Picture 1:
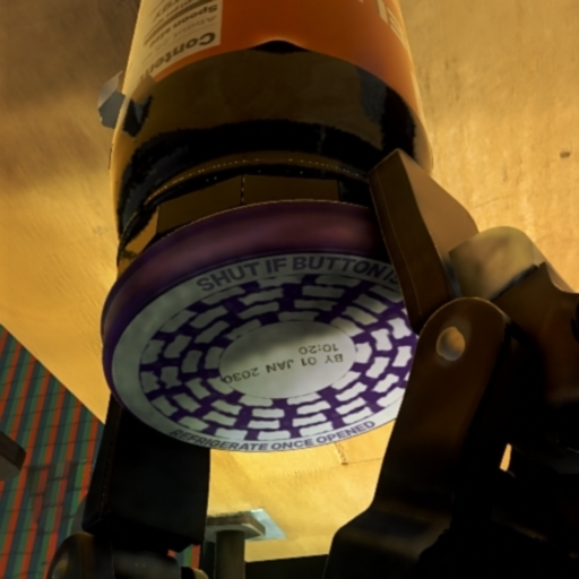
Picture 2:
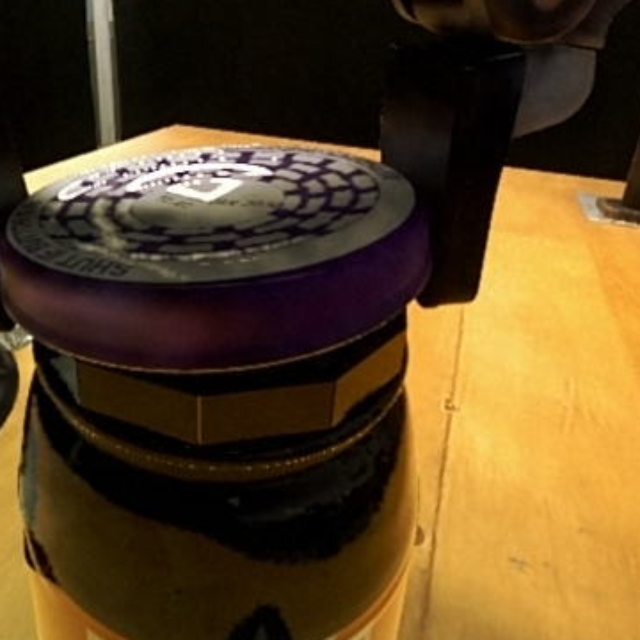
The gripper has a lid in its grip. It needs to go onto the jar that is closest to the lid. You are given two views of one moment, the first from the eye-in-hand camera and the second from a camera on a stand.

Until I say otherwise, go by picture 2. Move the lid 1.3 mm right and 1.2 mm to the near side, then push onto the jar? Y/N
No. Tilt the lid's tail end 5° right and 2° to the near side, pivoting on its leading end. Then make that move, and guide it straight on.
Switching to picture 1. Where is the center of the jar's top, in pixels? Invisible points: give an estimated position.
[274, 316]
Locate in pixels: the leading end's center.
[283, 330]
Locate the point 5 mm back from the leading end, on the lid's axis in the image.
[286, 351]
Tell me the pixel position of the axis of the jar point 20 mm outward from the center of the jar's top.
[275, 409]
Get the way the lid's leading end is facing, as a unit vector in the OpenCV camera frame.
[-0.11, -0.76, 0.64]
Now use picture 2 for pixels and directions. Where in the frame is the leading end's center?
[211, 240]
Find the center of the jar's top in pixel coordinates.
[218, 261]
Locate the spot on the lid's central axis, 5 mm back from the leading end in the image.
[208, 212]
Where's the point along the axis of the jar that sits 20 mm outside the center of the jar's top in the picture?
[219, 146]
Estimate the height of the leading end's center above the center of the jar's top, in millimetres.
3.3 mm
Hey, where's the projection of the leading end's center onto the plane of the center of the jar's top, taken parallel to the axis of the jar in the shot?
[211, 258]
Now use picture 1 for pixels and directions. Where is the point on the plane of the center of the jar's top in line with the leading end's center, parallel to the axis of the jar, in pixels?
[283, 315]
